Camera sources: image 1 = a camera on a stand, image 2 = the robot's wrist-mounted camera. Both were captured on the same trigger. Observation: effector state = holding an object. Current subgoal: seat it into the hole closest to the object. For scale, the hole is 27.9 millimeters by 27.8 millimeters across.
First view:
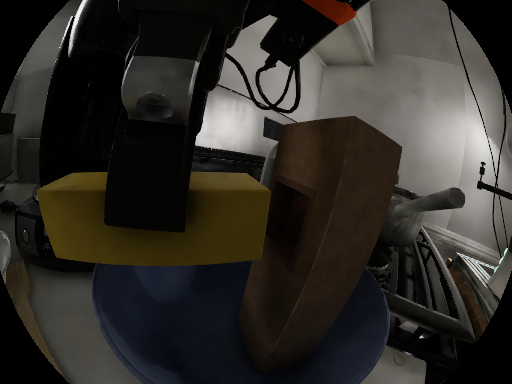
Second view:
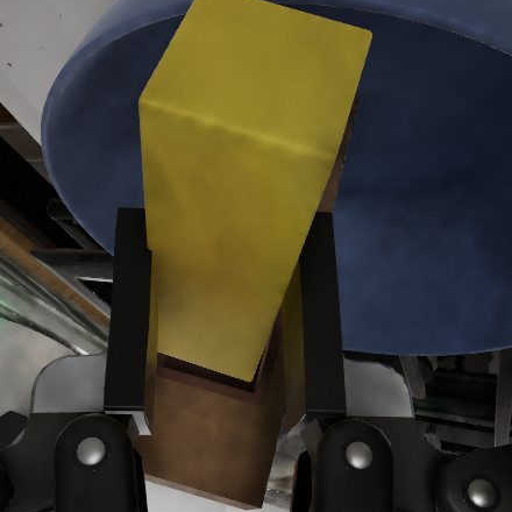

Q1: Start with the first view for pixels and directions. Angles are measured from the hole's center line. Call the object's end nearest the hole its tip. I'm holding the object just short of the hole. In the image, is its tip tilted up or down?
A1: Up
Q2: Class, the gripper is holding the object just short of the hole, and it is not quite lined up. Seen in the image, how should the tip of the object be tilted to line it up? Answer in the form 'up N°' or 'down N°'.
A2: down 7°
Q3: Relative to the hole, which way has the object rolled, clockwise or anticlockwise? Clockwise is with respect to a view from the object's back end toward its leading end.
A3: clockwise
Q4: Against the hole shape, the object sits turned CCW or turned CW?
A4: CW
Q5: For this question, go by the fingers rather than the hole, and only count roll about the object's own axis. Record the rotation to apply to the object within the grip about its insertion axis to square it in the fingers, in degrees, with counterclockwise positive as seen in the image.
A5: +18°
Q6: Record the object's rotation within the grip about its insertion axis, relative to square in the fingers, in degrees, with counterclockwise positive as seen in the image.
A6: -18°
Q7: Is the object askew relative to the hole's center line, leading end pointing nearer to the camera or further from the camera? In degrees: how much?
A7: 1° nearer
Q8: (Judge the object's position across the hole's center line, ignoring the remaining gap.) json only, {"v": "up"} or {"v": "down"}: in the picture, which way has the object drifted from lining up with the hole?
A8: {"v": "up"}
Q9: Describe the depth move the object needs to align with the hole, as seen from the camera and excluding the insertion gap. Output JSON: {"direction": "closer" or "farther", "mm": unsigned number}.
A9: {"direction": "farther", "mm": 2.3}
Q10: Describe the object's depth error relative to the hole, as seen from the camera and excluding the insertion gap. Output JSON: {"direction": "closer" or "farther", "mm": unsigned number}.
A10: {"direction": "closer", "mm": 2.3}
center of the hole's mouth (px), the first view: (283, 219)
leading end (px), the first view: (253, 212)
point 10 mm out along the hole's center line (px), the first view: (262, 217)
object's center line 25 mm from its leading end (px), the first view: (188, 214)
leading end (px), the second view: (217, 323)
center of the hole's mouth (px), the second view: (221, 334)
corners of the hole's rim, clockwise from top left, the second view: (188, 278), (279, 304), (255, 393), (159, 365)
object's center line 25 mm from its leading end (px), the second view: (226, 274)
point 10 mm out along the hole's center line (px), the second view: (224, 322)
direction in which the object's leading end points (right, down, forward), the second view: [-0.09, 0.45, 0.89]
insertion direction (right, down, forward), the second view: [-0.08, 0.34, 0.94]
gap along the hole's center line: 14.8 mm
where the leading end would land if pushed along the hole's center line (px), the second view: (213, 340)
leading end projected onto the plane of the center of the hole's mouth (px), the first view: (286, 215)
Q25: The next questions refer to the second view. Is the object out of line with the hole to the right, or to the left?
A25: left
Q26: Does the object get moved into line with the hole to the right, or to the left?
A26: right
